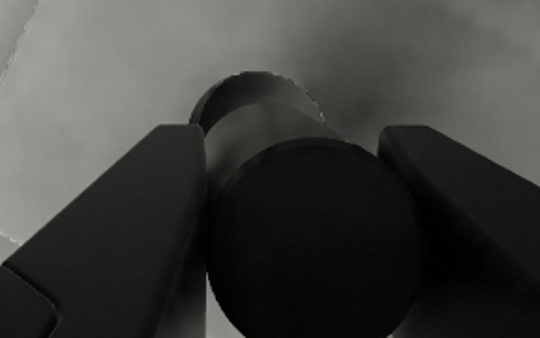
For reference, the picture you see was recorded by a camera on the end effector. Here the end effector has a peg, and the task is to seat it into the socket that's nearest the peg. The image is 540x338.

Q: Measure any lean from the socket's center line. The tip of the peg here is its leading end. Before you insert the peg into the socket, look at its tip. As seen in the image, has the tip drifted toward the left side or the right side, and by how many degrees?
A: The left side, 6.8 degrees
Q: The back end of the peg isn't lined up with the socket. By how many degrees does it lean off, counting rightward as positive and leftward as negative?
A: +6.8°
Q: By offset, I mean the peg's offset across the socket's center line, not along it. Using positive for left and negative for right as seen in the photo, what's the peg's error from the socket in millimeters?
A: -1.6 mm
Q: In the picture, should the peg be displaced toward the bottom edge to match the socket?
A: No
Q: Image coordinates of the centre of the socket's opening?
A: (256, 142)
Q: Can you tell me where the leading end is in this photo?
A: (266, 174)
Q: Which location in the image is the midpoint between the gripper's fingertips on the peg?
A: (278, 183)
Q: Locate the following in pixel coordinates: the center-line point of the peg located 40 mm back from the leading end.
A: (303, 230)
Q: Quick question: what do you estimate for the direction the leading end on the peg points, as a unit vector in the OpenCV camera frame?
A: [0.00, 0.10, 1.00]
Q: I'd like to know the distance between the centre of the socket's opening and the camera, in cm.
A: 15.1 cm
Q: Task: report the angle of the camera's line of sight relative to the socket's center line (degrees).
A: 5.7 deg
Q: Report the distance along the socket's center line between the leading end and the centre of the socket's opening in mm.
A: Can't tell exactly when looking along the axis: probably 0 to 14 mm. A look from the side would settle it.
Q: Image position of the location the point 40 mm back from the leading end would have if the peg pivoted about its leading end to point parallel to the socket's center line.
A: (242, 230)
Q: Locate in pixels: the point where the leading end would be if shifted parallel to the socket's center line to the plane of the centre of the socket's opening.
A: (270, 165)
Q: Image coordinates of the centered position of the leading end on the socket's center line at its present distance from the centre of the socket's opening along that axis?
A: (251, 150)
